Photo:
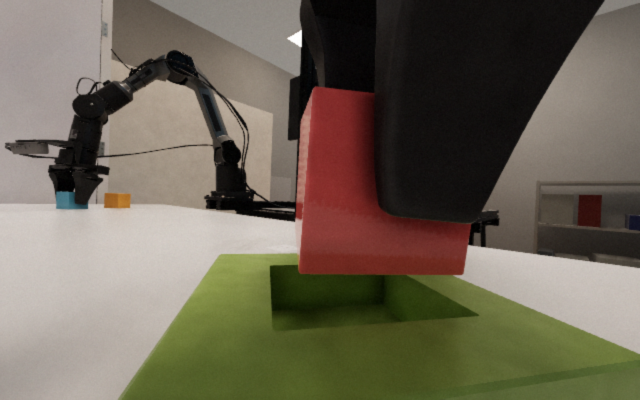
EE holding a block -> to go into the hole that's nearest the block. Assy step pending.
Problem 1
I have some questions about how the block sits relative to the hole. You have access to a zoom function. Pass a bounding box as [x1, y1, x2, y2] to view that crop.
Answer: [190, 30, 550, 390]
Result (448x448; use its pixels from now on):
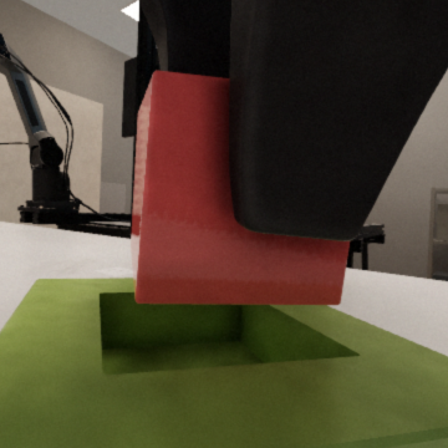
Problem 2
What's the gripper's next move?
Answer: Tilt the block's rear end 2.5 degrees left and 6.6 degrees away from the camera, pivoting on its bottom. Roll it 4.7 degrees counterclockwise, as seen from its rear end. Shift the block 2.9 mm left and 6.2 mm toward the camera. Then slide it straight in.
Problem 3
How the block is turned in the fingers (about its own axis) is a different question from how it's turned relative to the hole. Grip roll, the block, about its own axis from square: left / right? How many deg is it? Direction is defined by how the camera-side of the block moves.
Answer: 2.5 degrees left
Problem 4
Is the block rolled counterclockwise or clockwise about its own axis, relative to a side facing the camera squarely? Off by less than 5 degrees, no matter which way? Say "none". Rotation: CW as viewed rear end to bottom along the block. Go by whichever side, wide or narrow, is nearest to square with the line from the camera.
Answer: Counterclockwise
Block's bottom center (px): [212, 271]
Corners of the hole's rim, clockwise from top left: [96, 293], [242, 290], [362, 355], [103, 375]
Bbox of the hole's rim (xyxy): [96, 290, 362, 375]
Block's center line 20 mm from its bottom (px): [219, 191]
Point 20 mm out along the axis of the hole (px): [202, 230]
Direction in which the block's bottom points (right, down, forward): [-0.07, 0.99, 0.13]
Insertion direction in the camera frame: [-0.04, 1.00, 0.01]
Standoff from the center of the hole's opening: 9.6 mm
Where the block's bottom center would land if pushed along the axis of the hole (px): [210, 309]
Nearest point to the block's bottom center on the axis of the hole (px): [200, 275]
